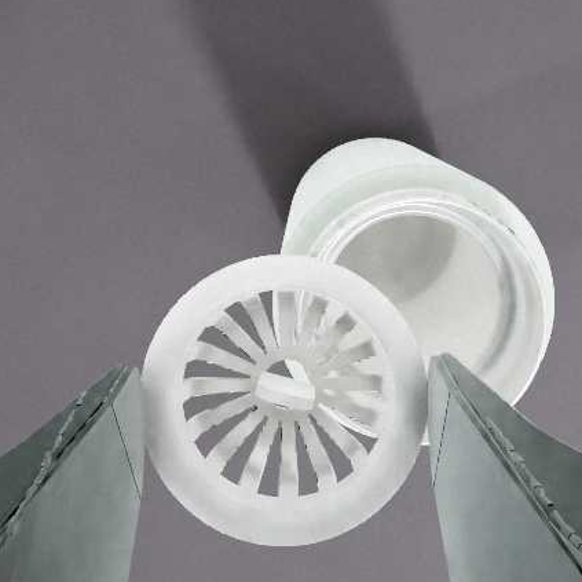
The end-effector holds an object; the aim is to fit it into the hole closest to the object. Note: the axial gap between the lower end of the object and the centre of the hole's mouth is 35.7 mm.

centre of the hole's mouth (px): [421, 322]
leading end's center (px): [287, 383]
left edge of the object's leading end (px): [192, 383]
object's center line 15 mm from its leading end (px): [284, 397]
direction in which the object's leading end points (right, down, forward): [-0.01, 0.04, 1.00]
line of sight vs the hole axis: 14 deg
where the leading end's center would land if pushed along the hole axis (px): [292, 333]
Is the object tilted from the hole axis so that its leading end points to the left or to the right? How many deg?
0 deg
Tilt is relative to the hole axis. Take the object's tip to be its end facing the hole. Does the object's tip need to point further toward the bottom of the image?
No
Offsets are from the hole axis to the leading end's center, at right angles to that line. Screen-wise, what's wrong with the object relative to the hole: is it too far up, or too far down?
It's too far down on the screen.
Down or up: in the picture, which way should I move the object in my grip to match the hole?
up
